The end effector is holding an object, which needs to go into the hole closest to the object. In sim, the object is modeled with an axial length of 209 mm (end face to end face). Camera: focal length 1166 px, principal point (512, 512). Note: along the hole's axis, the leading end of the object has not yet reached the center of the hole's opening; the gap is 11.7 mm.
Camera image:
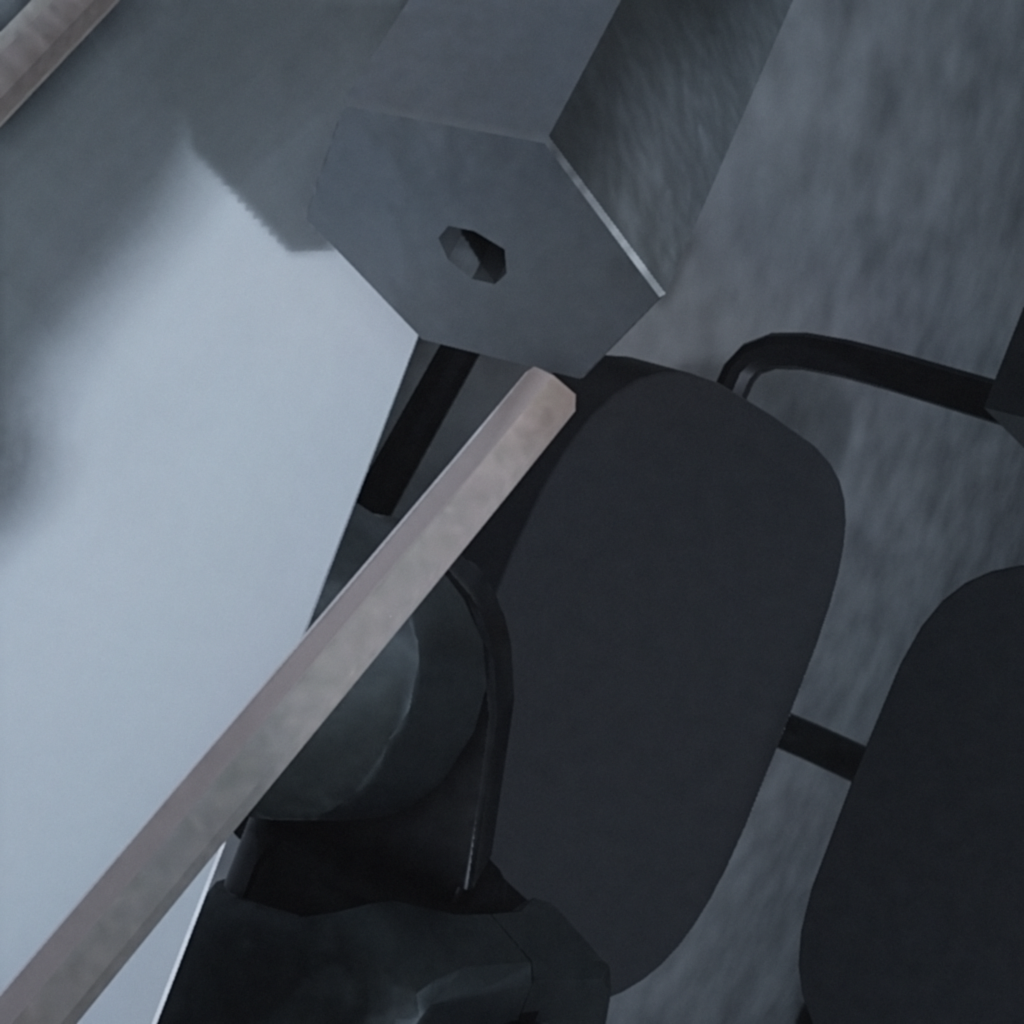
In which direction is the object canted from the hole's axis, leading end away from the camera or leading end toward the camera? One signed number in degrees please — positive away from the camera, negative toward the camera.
-4

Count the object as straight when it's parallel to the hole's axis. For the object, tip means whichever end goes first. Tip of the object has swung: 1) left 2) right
2

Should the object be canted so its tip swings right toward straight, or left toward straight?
Left

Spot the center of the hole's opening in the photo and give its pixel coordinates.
(474, 255)

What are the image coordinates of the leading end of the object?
(551, 390)

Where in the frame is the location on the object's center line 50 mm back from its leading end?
(236, 770)

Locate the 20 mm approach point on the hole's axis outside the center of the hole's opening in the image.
(398, 397)

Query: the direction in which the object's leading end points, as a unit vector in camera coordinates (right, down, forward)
[0.58, -0.73, 0.36]

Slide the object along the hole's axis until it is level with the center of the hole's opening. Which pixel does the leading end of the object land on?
(590, 308)
